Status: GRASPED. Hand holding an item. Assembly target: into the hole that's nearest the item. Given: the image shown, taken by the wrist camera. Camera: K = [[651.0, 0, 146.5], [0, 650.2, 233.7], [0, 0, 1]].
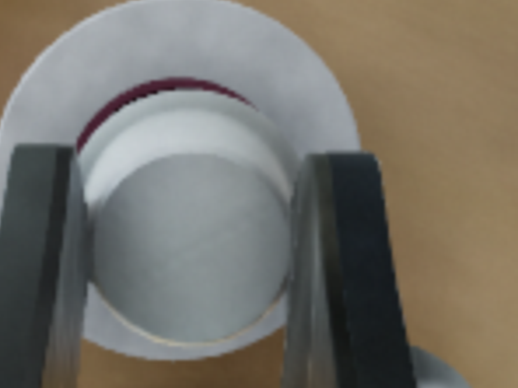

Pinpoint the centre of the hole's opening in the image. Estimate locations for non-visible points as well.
[178, 192]
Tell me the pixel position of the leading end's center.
[187, 214]
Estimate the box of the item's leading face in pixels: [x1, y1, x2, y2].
[66, 89, 309, 327]
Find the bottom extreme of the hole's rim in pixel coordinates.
[176, 288]
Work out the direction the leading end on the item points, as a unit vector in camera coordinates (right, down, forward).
[0.03, -0.24, 0.97]
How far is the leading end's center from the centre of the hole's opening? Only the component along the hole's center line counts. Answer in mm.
Unclear from nearly end-on: probably 15 to 29 mm. A side view would settle it.
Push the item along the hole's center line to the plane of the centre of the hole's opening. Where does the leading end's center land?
[176, 184]
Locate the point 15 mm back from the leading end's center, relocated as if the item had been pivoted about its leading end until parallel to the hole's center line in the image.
[197, 241]
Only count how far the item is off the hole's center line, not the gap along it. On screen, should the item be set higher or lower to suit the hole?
lower
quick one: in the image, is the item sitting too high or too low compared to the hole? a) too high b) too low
a
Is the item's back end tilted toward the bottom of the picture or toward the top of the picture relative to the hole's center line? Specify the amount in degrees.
up, 2°
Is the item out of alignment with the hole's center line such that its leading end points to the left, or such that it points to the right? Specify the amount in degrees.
right, 4°
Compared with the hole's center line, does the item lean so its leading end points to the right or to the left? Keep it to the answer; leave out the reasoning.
right
